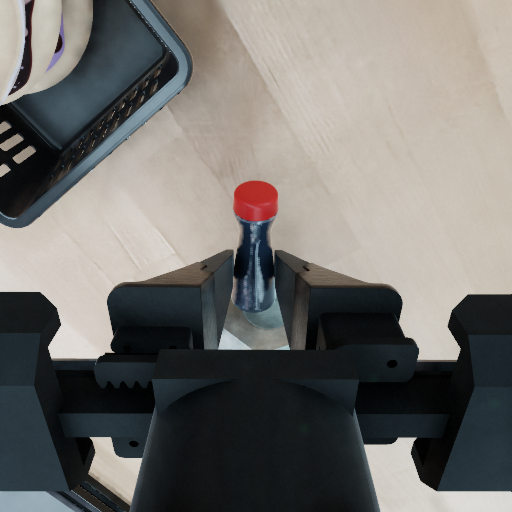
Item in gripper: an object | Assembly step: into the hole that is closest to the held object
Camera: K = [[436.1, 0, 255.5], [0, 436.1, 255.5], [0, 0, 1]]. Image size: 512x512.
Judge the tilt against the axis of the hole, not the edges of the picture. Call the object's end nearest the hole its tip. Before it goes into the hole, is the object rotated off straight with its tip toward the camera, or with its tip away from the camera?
It's rotated with its tip toward the camera.

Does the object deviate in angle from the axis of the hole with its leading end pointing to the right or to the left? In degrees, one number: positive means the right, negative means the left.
-1

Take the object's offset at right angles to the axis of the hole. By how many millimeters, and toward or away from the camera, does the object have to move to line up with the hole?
3 mm toward the camera.

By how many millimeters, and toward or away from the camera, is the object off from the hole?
3 mm away from the camera.

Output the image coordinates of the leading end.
[253, 296]

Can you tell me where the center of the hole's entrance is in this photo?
[267, 307]

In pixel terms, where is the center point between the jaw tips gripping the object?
[253, 254]

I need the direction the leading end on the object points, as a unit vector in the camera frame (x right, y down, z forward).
[-0.02, 0.72, 0.69]

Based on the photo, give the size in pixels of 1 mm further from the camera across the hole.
1.6

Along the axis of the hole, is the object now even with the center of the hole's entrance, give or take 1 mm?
No

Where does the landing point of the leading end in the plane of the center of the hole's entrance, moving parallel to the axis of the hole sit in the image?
[253, 303]

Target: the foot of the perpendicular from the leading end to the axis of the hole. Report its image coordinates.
[268, 300]

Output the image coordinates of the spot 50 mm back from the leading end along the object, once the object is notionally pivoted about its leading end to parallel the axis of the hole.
[253, 222]
